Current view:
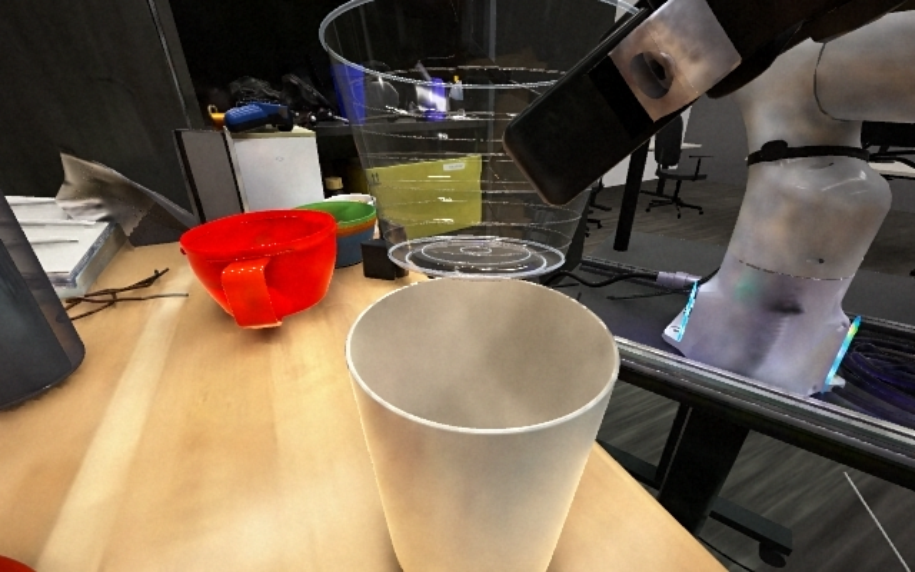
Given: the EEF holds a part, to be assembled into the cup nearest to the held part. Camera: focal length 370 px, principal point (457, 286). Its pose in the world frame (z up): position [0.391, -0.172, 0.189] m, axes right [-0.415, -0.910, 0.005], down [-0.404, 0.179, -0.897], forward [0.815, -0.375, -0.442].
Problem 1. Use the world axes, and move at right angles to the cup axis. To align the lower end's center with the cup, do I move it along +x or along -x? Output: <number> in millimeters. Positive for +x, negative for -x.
-8.4
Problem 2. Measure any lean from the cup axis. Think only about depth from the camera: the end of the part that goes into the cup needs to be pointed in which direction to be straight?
Away from the camera
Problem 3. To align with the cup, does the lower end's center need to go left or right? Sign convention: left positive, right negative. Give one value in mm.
-2.0
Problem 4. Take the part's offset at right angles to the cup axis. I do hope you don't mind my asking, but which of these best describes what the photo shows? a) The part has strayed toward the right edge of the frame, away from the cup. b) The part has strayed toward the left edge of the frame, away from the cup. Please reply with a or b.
b
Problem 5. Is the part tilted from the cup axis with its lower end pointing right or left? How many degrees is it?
0°
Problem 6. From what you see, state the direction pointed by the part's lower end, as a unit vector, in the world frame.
[-0.13, 0.07, -0.99]
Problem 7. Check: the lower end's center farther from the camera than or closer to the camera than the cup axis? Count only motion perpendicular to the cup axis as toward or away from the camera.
farther
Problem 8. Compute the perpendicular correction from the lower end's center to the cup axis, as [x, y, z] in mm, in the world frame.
[-8.4, 2.2, 0.0]
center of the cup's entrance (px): (479, 329)
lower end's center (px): (476, 259)
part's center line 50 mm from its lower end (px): (480, 110)
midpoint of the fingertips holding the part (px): (485, 198)
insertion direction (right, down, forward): [-0.01, 0.90, 0.44]
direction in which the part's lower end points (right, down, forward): [-0.01, 0.95, 0.30]
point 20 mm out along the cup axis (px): (481, 281)
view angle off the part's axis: 76°
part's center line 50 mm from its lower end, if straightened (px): (480, 108)
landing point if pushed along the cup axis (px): (474, 317)
